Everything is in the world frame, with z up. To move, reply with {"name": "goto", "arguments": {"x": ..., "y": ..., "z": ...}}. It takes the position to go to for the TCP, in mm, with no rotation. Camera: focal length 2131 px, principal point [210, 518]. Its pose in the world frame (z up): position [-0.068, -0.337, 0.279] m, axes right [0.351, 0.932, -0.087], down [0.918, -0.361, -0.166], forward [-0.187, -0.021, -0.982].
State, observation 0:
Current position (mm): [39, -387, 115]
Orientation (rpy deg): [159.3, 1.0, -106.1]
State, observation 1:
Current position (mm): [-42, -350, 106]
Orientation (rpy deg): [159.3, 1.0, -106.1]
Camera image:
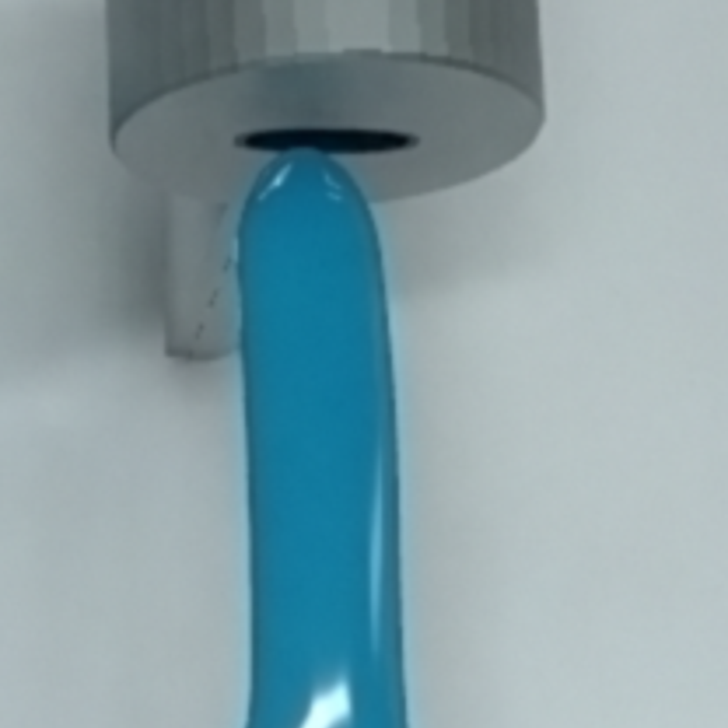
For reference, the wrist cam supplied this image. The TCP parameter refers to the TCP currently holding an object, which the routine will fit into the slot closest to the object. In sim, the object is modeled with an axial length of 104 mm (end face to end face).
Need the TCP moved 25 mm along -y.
{"name": "goto", "arguments": {"x": -42, "y": -375, "z": 106}}

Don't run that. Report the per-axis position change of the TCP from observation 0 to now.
[-81, 37, -9]
